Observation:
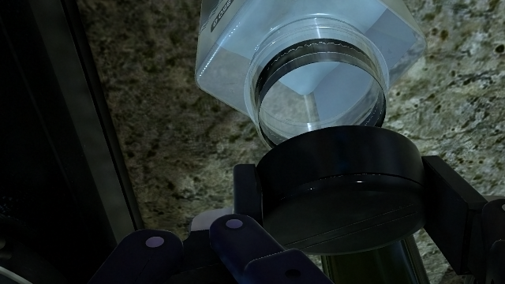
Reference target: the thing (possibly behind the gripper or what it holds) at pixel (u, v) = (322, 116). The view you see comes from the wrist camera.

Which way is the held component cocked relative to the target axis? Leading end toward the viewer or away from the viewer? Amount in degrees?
17 degrees toward
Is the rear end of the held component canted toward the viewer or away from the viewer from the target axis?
Away
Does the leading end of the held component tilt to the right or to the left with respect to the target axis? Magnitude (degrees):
4 degrees right
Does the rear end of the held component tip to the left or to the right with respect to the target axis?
Left
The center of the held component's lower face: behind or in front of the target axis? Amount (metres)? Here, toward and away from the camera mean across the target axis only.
0.0060 m behind
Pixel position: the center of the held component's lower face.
(335, 171)
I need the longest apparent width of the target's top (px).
137
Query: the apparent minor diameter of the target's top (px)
107
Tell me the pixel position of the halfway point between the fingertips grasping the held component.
(335, 183)
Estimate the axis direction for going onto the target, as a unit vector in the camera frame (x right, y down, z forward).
[-0.04, -0.64, 0.77]
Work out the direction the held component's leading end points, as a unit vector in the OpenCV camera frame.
[-0.05, -0.84, 0.54]
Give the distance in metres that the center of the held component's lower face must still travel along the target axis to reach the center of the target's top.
0.0227 m
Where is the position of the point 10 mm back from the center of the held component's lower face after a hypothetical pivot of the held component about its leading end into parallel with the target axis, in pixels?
(340, 192)
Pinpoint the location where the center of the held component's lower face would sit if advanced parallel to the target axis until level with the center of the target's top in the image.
(325, 129)
